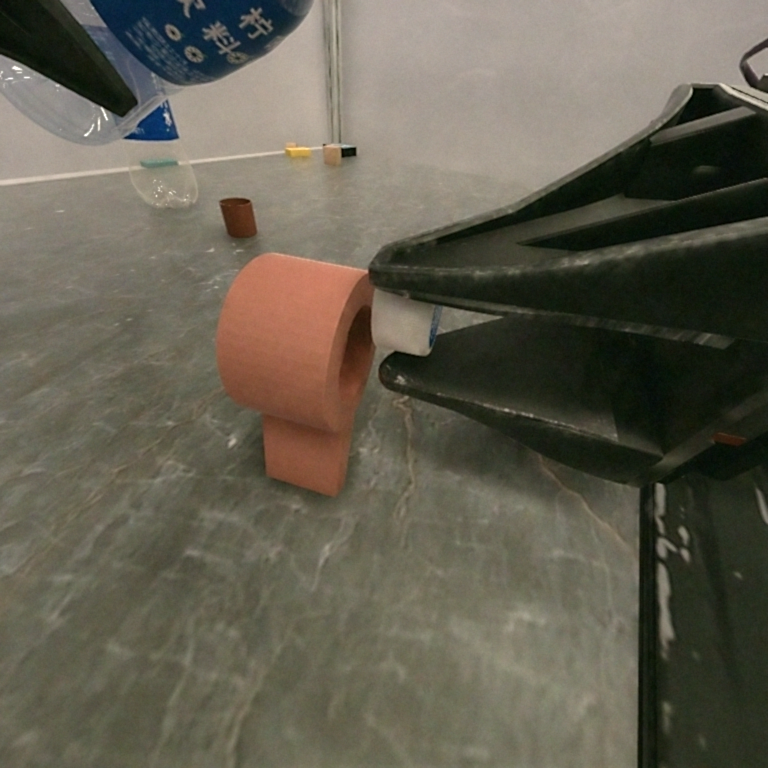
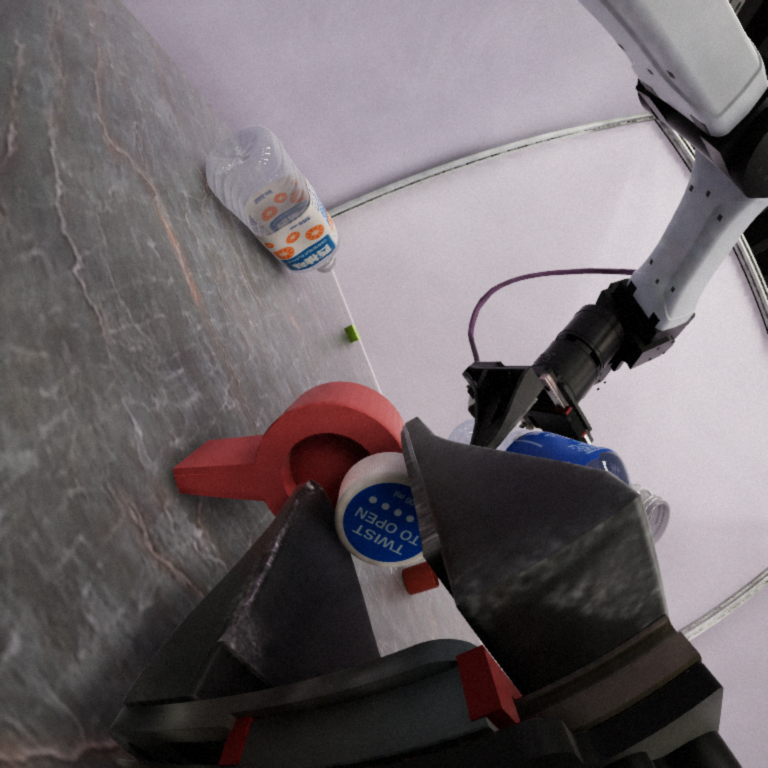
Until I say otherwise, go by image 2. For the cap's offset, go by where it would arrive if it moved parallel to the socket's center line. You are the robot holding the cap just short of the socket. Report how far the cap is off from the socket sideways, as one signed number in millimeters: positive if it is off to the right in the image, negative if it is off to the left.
+19 mm
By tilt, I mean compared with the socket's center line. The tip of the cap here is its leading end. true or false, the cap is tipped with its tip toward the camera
false
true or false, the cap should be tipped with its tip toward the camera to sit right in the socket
true
